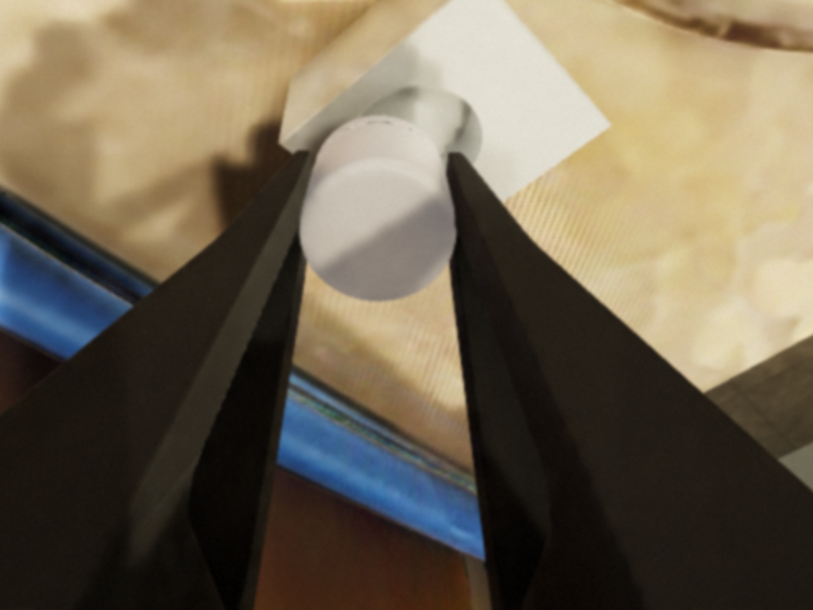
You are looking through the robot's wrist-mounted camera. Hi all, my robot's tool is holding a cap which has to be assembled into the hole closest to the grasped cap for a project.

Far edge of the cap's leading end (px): [387, 233]
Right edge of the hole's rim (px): [482, 133]
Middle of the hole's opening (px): [415, 143]

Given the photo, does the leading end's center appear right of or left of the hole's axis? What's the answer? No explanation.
Left
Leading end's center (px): [378, 175]
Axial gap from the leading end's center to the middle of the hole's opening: 11.9 mm

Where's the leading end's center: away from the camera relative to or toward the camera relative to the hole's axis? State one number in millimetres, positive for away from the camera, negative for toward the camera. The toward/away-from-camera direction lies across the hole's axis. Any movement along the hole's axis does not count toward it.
-2.1

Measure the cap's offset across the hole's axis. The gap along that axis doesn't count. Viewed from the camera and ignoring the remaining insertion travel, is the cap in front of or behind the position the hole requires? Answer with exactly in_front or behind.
in_front
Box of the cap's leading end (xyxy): [314, 115, 442, 233]
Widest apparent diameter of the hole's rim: 135 px
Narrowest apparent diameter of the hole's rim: 109 px
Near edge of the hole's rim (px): [408, 86]

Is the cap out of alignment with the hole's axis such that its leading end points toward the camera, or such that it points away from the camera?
Away

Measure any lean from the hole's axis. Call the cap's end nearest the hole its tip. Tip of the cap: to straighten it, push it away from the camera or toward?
Toward
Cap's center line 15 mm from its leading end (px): [378, 214]
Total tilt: 12°
